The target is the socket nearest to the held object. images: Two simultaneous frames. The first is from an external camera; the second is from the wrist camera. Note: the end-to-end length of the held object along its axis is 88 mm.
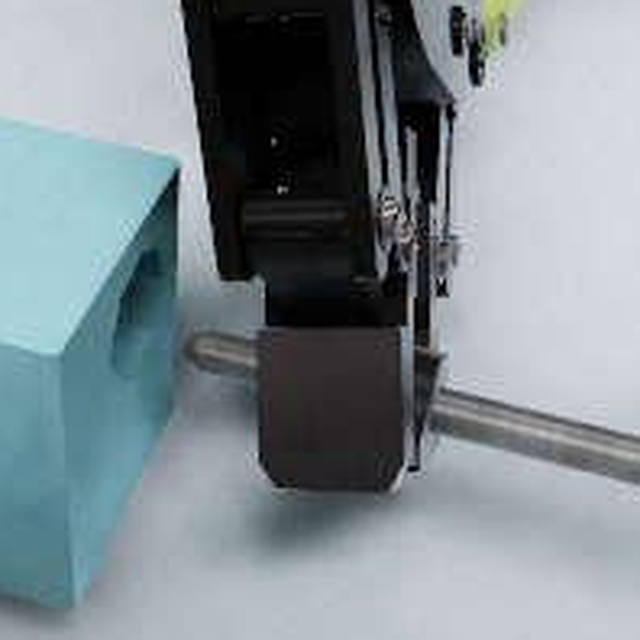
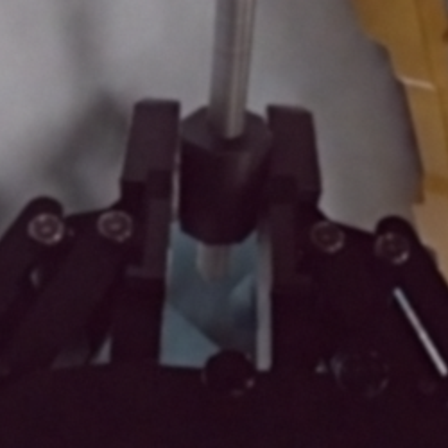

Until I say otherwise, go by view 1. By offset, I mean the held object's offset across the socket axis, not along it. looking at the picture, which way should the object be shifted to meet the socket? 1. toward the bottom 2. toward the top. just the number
2

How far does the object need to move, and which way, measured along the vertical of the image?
2.1 mm toward the top

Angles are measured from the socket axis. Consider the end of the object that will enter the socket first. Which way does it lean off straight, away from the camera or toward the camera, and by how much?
Away from the camera, 8°

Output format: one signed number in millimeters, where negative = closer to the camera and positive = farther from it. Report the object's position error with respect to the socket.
12.0
